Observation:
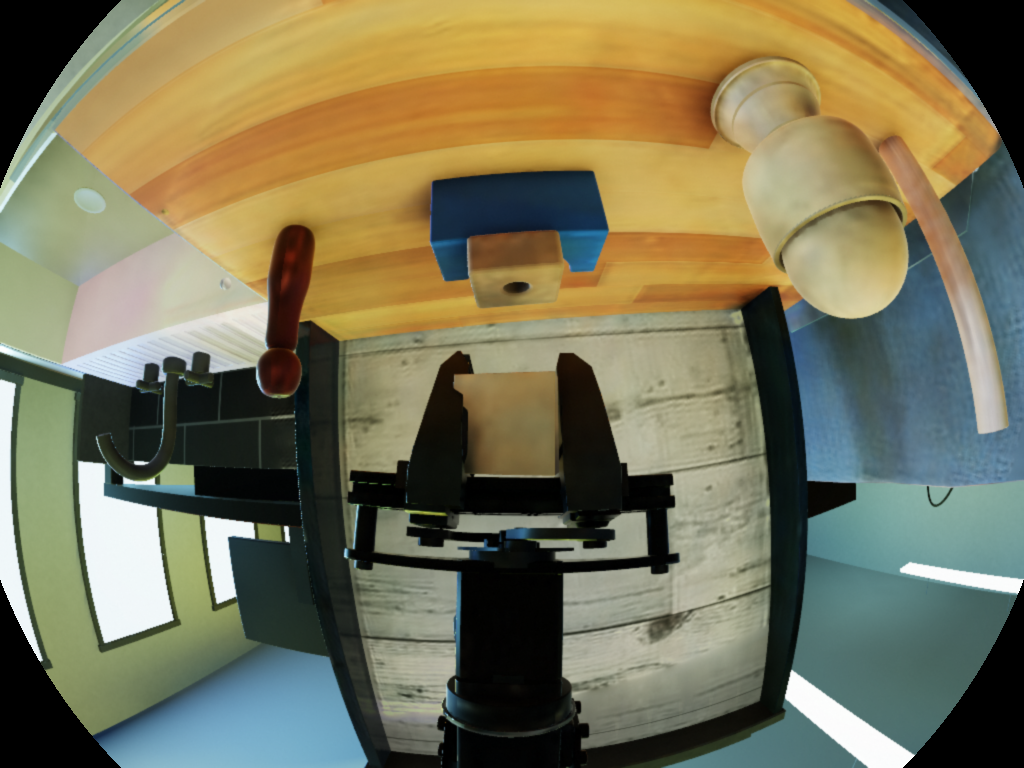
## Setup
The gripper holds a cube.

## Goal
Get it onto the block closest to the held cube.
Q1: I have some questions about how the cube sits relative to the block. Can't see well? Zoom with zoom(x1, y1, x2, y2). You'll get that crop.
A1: zoom(340, 260, 640, 560)
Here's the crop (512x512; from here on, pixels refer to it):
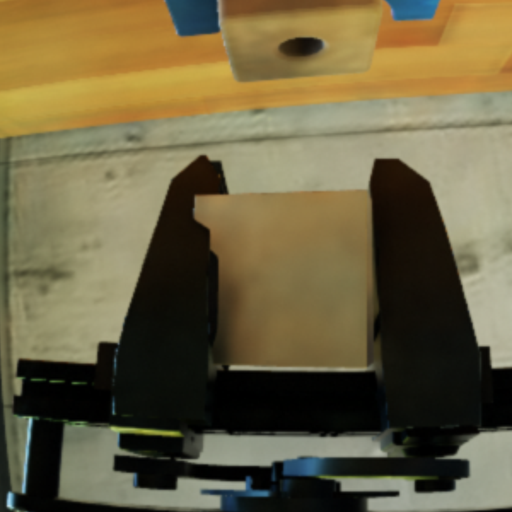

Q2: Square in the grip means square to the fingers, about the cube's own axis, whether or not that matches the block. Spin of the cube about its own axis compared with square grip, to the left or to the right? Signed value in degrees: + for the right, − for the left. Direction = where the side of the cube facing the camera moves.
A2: -11

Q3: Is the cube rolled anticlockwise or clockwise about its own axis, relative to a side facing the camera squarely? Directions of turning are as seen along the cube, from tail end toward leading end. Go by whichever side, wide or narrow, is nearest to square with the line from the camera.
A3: anticlockwise

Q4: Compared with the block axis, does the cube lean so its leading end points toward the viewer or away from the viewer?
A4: toward

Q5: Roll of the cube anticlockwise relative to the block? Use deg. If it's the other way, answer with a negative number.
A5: 10

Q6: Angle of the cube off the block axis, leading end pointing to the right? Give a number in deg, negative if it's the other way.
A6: 5

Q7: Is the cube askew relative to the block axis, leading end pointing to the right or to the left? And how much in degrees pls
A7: right, 5 deg

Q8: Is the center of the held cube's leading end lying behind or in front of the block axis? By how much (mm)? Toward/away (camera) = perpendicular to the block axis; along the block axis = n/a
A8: behind, 1.6 mm

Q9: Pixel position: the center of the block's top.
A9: (302, 50)

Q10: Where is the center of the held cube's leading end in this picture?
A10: (295, 207)

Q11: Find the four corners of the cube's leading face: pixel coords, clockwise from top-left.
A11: (194, 195), (367, 189), (379, 217), (240, 220)

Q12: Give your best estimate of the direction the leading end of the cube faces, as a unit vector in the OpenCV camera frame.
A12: [0.01, -0.99, 0.17]

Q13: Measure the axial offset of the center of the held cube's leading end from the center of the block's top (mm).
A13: 31.2 mm

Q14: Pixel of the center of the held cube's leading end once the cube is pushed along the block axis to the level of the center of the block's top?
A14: (281, 56)
